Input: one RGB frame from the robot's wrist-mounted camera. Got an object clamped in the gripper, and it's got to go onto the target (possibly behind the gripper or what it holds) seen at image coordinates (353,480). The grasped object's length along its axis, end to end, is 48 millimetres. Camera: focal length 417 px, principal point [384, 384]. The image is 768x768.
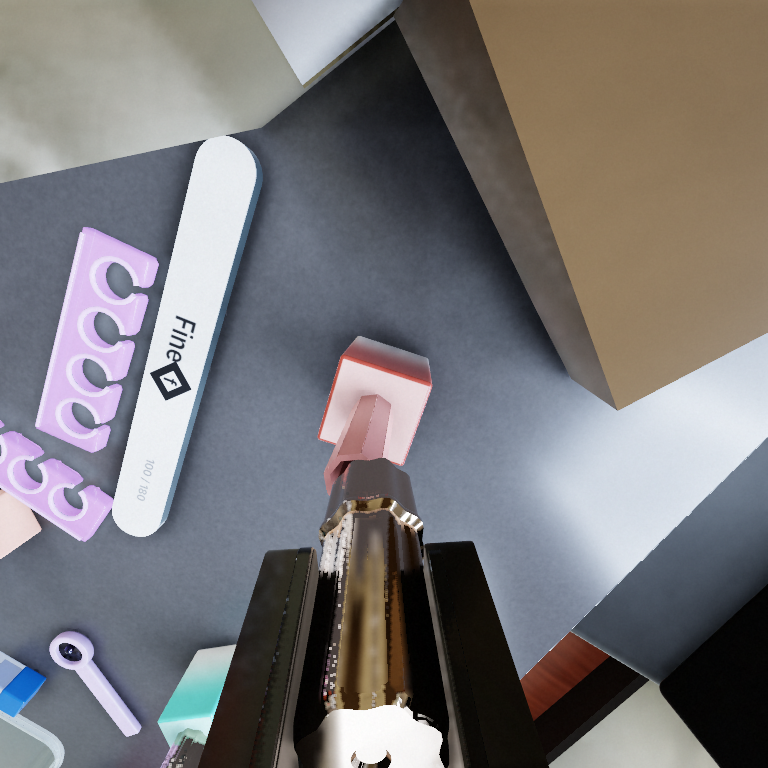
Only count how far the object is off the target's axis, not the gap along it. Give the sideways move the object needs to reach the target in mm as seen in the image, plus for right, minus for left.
-4.6 mm
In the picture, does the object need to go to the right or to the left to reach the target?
It needs to go to the left.
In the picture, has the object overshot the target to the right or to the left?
It has overshot to the right.
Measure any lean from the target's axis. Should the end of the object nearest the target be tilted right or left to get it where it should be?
right
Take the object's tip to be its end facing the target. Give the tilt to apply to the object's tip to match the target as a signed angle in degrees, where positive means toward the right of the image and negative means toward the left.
+5.5°
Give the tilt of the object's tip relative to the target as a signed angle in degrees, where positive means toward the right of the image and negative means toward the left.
-5.5°
